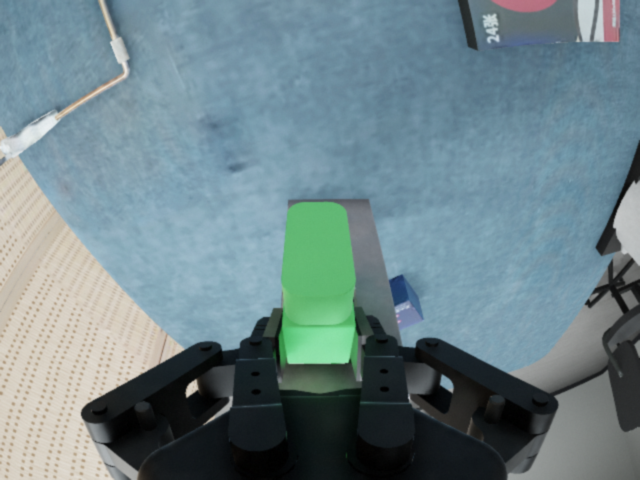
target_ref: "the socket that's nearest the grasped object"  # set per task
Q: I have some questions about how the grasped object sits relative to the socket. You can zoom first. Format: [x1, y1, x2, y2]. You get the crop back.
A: [190, 210, 440, 460]
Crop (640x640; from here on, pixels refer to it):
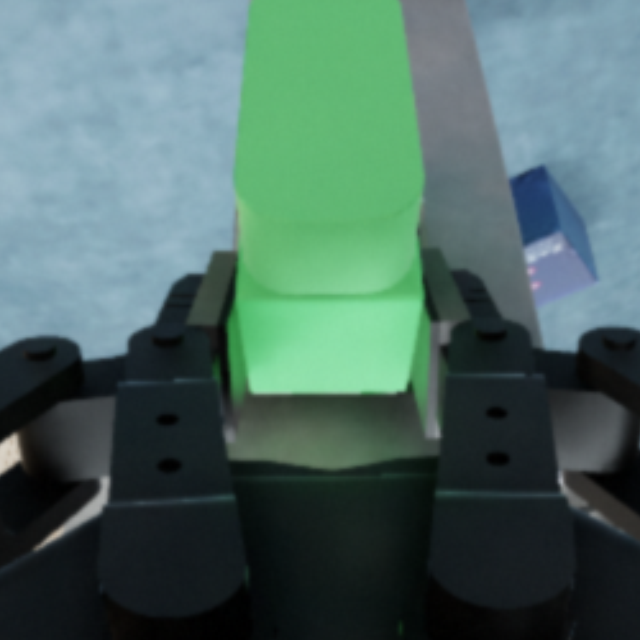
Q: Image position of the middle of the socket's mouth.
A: (361, 266)
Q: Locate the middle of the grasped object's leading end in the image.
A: (326, 267)
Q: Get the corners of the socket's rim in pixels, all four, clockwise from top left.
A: (290, 162), (417, 160), (447, 390), (290, 396)
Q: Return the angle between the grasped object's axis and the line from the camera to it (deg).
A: 34.4 deg
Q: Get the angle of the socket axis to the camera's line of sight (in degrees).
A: 33.2 deg
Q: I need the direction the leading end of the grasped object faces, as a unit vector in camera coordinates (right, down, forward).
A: [-0.02, 0.74, 0.67]
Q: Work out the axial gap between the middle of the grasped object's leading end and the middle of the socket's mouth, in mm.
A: 5 mm
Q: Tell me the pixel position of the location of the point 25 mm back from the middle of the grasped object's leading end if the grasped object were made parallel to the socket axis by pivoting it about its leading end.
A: (327, 197)
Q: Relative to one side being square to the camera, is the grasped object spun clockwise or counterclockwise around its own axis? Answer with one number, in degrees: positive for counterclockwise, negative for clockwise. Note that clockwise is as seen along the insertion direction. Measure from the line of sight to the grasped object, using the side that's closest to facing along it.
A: +1.8
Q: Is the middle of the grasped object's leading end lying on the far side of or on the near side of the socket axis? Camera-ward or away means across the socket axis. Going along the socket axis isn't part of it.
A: Near side
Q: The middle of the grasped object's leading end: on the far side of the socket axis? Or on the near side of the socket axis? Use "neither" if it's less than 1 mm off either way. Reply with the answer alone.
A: Near side
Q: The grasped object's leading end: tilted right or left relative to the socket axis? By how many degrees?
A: Left, 0.3 deg
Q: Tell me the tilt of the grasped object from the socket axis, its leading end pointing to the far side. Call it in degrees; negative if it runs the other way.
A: -1.3
